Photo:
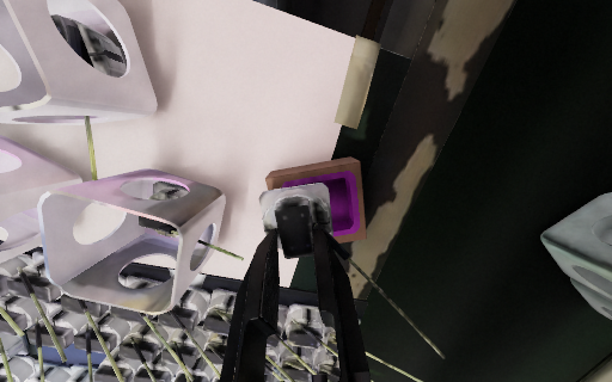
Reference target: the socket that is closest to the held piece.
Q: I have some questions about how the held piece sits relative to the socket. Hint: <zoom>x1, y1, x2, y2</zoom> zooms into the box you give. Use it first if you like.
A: <zoom>180, 120, 370, 310</zoom>
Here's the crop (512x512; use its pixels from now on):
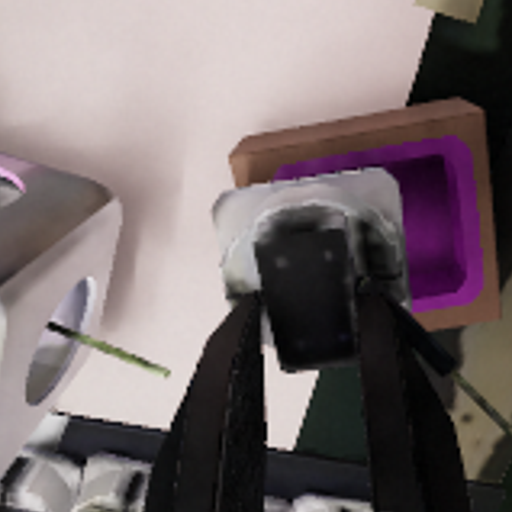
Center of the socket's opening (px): (380, 237)
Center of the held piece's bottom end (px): (315, 256)
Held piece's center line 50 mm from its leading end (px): (307, 371)
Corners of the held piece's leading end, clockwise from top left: (208, 190), (395, 163), (413, 316), (244, 339)
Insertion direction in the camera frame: [-0.01, -0.31, 0.95]
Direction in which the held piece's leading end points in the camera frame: [-0.01, -0.30, 0.95]
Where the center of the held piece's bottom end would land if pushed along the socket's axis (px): (317, 232)
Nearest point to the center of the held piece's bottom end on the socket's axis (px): (386, 262)
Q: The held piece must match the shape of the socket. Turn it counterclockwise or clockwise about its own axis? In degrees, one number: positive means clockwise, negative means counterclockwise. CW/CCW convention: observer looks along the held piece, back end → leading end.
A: -2
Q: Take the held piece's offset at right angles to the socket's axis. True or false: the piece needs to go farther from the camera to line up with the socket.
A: True
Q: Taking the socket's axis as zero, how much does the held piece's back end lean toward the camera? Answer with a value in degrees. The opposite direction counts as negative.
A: 1
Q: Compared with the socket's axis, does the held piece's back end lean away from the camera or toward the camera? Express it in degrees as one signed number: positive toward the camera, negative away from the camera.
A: 1
